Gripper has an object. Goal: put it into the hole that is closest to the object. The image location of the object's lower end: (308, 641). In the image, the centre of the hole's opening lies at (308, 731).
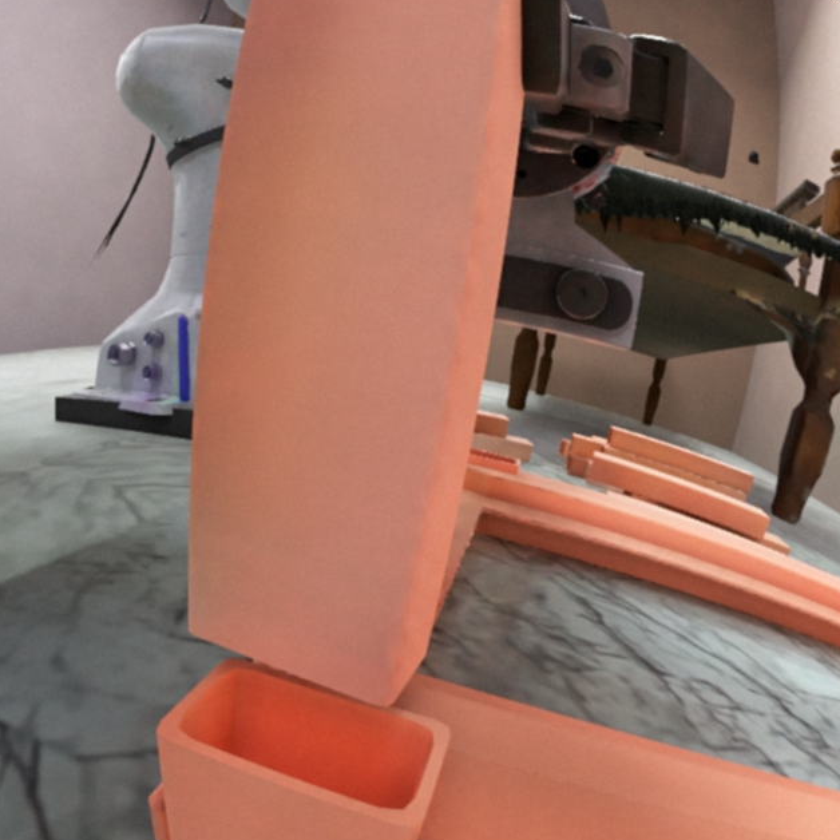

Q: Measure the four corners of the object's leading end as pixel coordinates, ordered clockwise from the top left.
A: (184, 631), (249, 589), (428, 649), (388, 710)

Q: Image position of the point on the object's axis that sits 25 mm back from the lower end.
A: (325, 493)

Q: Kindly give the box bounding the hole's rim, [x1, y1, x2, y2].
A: [179, 668, 432, 807]

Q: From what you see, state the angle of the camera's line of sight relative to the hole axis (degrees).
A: 49°

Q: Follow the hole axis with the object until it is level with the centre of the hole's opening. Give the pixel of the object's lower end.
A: (304, 674)

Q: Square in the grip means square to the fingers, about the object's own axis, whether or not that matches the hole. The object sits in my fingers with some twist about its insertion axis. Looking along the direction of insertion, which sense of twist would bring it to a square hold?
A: Counterclockwise

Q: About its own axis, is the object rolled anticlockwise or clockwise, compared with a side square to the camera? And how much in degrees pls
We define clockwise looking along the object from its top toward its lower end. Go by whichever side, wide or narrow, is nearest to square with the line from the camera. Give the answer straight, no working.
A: clockwise, 25°

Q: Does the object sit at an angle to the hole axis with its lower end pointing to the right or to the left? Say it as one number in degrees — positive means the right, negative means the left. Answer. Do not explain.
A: 0

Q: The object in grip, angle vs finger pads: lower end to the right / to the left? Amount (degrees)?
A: left, 1°

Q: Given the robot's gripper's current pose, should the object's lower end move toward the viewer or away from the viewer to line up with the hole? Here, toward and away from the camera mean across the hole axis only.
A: toward

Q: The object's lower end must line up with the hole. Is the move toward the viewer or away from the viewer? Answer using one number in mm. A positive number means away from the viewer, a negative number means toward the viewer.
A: -15

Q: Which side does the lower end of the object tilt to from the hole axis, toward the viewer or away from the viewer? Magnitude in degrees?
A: toward, 1°

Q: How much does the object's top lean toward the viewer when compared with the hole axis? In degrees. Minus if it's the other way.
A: -1

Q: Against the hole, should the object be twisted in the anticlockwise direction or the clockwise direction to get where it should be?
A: anticlockwise

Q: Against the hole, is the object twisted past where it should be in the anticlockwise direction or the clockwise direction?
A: clockwise
